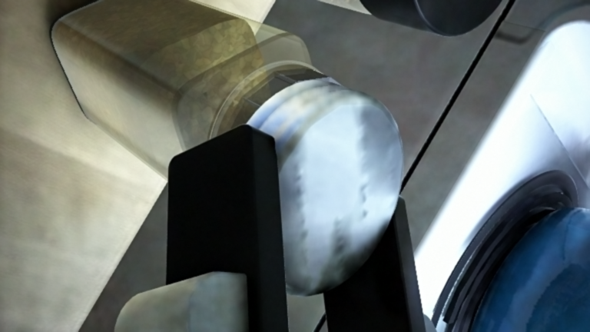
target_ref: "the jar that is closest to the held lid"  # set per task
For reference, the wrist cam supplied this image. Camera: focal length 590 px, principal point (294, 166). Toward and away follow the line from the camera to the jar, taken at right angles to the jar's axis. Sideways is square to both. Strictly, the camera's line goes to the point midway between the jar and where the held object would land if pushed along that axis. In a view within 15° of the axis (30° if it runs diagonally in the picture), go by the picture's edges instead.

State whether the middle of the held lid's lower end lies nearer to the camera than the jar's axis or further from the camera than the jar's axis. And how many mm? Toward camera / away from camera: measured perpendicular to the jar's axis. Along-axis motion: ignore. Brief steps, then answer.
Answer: Leading end at (300, 182), jar at (304, 155)
Gap along the axis ≈ 10.8 mm
Pushed straight on, it lands at (270, 163)
Its miss has a component of 25.9 px nearer to the camera
Scale that way ≈ 2.94 px/mm
Offset = 25.9 / 2.94 = 8.8 mm
Answer: 8.8 mm nearer
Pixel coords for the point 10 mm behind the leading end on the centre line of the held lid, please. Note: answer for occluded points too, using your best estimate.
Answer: (335, 197)
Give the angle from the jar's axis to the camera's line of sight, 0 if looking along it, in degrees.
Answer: 48
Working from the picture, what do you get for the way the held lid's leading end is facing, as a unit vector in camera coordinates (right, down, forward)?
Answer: [-0.68, -0.29, 0.67]
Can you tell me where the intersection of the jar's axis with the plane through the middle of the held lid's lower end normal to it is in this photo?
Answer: (335, 172)
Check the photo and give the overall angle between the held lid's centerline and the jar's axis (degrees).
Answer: 5
